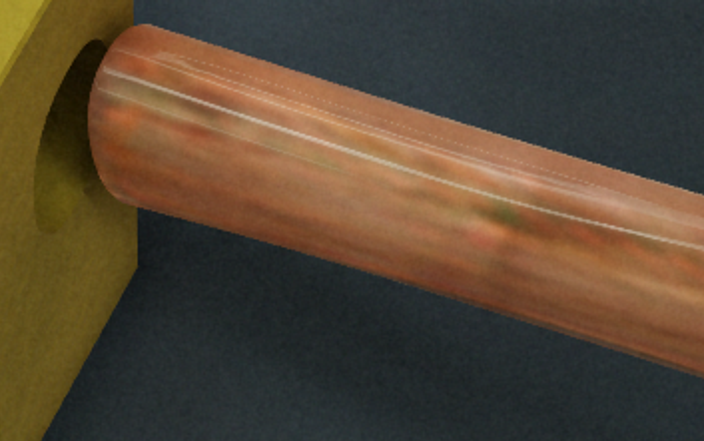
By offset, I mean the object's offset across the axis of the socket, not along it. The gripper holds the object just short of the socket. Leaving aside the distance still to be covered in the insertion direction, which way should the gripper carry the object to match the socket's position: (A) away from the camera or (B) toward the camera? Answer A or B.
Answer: B
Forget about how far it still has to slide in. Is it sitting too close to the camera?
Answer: No
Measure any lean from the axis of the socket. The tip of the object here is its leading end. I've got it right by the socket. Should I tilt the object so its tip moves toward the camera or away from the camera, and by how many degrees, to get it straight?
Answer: Tip toward the camera, 12°
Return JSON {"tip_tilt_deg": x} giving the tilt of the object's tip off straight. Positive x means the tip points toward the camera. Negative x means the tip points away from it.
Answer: {"tip_tilt_deg": -12}
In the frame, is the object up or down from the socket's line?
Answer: It's up from the line in the frame.
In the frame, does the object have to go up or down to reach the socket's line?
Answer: It has to go down in the frame.
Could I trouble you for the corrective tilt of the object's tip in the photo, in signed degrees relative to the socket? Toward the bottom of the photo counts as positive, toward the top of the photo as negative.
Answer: -3°
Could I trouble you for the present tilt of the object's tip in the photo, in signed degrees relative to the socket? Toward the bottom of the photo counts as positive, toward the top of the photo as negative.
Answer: +3°
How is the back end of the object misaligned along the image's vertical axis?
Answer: Tilted up
